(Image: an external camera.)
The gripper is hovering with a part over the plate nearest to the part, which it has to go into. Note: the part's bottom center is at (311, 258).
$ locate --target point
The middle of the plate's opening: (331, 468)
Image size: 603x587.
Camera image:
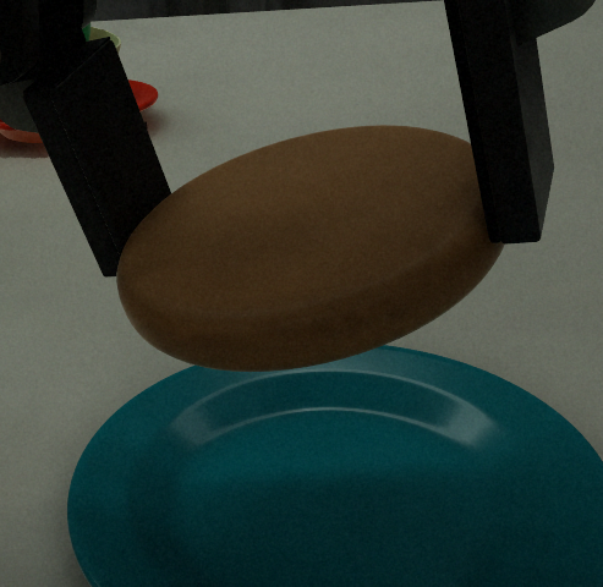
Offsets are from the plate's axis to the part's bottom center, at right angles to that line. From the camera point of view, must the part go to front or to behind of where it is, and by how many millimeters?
To front, 2.7 mm

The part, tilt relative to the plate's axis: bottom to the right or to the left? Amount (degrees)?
right, 13°

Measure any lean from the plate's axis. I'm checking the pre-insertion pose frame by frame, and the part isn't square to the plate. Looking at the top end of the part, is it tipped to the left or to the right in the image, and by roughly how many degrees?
To the left, about 13°

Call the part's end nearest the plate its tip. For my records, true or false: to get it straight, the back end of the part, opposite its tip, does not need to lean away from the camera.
False

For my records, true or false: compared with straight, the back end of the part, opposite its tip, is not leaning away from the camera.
True
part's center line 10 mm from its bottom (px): (297, 207)
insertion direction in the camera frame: [0.06, 0.90, 0.44]
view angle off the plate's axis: 53°
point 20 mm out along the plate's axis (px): (331, 378)
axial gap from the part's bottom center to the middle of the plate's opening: 42.5 mm
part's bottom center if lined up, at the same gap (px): (331, 264)
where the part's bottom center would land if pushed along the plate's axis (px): (314, 460)
